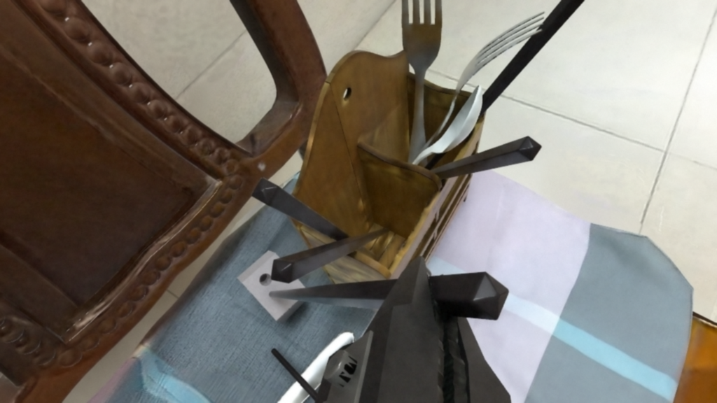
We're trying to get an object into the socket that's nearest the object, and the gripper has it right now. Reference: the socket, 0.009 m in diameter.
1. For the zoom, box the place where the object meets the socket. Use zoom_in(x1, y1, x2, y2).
zoom_in(200, 240, 300, 340)
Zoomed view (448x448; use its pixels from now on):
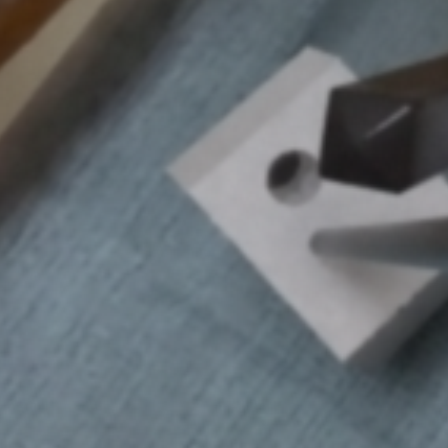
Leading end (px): (322, 243)
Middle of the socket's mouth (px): (294, 178)
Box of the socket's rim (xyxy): [266, 150, 322, 206]
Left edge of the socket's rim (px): (266, 179)
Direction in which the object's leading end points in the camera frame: [-0.37, 0.21, 0.91]
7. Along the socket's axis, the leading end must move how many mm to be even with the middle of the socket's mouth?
Unclear from nearly end-on: about 0 to 8 mm. A side view would settle it.
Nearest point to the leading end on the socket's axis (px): (299, 181)
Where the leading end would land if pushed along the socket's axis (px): (317, 239)
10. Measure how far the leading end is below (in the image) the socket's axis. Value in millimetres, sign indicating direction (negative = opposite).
10
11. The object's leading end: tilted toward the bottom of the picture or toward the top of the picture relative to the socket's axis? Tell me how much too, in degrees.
Down, 9 degrees
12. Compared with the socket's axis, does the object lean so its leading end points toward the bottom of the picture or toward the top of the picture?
Down
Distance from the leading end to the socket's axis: 11 mm
